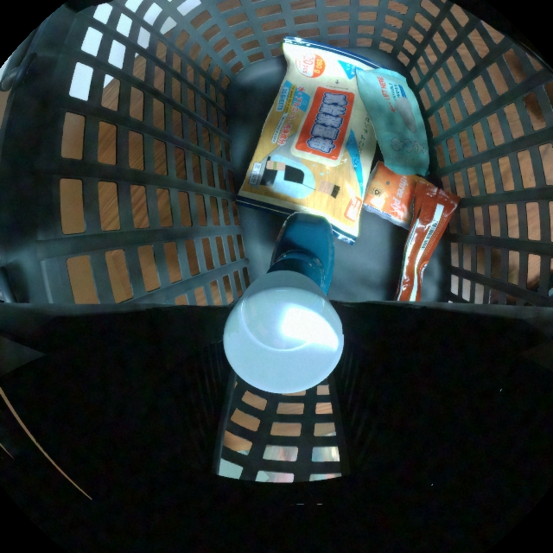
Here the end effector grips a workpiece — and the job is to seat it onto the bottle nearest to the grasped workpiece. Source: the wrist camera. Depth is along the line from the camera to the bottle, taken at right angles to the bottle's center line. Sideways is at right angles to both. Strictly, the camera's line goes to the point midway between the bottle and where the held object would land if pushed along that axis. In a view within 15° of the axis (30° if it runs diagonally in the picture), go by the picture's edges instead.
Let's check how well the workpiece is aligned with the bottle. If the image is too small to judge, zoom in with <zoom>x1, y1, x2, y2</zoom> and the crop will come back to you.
<zoom>200, 210, 360, 370</zoom>
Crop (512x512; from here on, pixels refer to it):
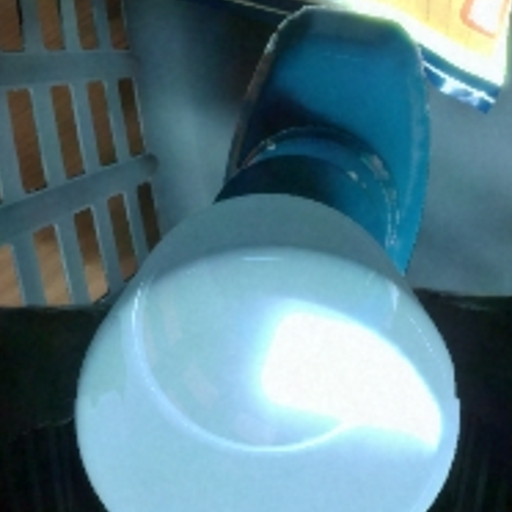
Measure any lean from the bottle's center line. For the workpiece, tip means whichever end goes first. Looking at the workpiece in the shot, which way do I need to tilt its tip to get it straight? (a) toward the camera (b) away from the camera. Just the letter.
a
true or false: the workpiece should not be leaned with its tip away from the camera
true
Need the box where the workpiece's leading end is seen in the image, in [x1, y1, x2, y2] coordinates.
[128, 193, 408, 456]
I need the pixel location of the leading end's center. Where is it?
[268, 333]
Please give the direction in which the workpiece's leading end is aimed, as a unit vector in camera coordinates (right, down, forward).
[0.03, -0.19, 0.98]
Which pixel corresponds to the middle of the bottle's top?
[292, 248]
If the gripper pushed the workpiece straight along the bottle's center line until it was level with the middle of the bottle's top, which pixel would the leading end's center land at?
[291, 285]
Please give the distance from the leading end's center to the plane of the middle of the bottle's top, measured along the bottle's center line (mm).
19.2 mm
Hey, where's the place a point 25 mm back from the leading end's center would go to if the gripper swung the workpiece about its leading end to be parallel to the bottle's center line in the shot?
[220, 431]
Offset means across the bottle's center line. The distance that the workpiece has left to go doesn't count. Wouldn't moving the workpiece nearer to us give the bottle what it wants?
Yes
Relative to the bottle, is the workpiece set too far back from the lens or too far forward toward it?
Too far back from the lens, 4.9 mm.
